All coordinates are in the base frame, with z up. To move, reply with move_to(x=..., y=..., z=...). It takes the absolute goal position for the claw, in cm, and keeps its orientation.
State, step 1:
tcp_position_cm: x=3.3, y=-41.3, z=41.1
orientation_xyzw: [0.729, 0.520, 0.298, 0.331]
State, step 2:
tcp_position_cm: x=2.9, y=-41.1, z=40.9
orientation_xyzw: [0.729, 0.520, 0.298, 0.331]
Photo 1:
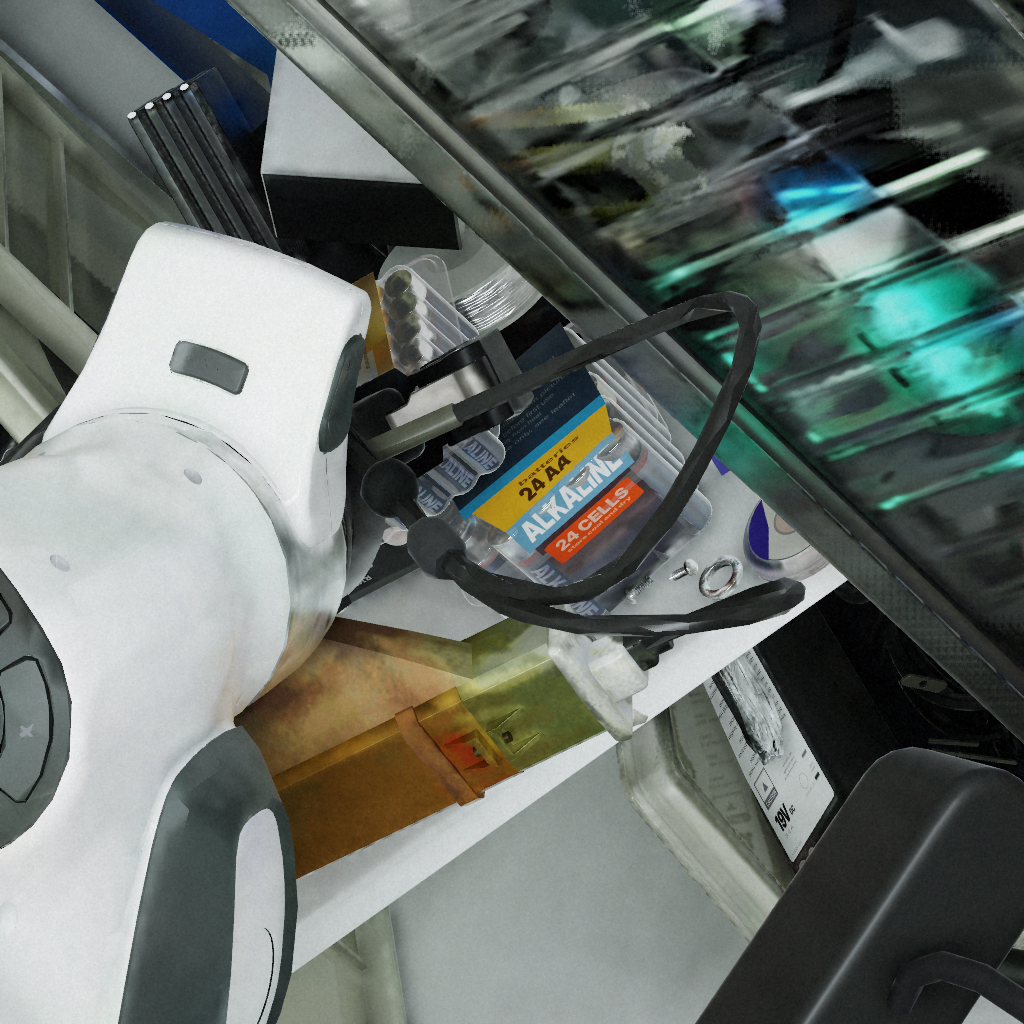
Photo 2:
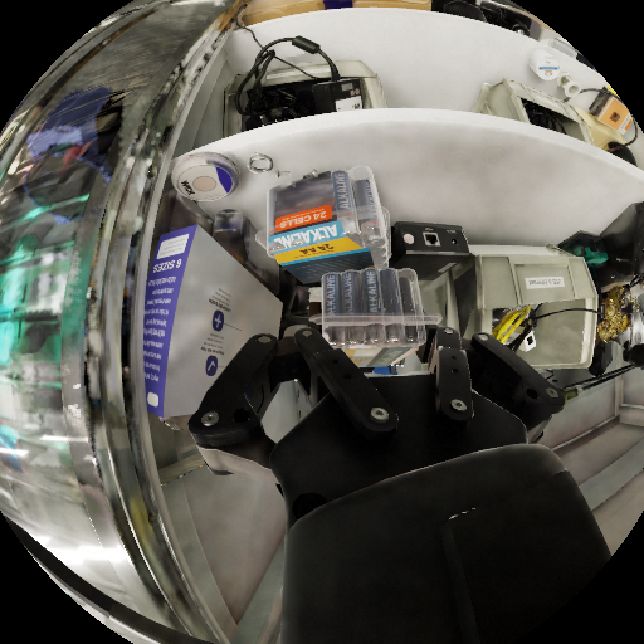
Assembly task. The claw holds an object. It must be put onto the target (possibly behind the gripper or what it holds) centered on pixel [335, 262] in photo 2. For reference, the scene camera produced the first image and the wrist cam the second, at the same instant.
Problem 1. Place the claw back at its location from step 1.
move_to(x=3.3, y=-41.3, z=41.1)

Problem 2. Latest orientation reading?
[0.729, 0.520, 0.298, 0.331]
